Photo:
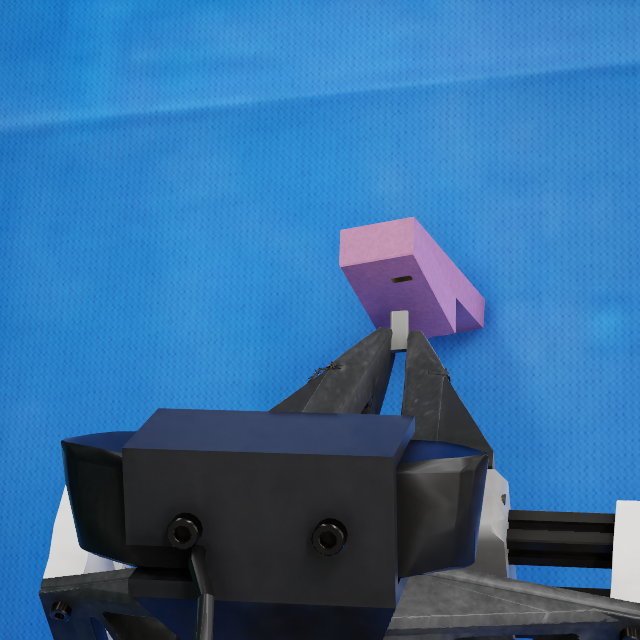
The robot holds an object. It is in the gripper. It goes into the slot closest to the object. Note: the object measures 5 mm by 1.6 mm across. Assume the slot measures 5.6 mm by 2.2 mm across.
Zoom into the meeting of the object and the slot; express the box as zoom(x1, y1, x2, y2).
zoom(360, 250, 480, 370)
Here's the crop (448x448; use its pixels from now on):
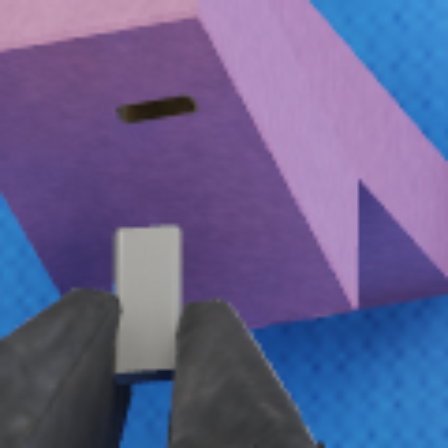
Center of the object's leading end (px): (147, 233)
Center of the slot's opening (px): (157, 109)
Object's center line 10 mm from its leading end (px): (147, 342)
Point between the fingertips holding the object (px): (148, 355)
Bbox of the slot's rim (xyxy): [120, 96, 194, 121]
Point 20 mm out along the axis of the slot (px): (152, 328)
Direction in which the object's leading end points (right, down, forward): [0.02, -0.82, 0.57]
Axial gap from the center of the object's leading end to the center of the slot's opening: 8.2 mm
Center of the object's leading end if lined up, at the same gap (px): (155, 198)
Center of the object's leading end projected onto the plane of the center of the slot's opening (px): (149, 145)
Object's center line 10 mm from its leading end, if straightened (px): (145, 343)
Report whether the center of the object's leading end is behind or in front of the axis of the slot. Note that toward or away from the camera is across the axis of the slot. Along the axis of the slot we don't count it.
Behind
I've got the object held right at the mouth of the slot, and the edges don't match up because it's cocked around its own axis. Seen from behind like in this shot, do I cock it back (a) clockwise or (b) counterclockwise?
b
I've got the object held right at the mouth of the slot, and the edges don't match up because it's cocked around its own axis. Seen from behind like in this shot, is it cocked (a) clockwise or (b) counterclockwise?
a
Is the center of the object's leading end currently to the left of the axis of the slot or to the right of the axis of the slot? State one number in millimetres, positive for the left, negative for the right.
+0.5
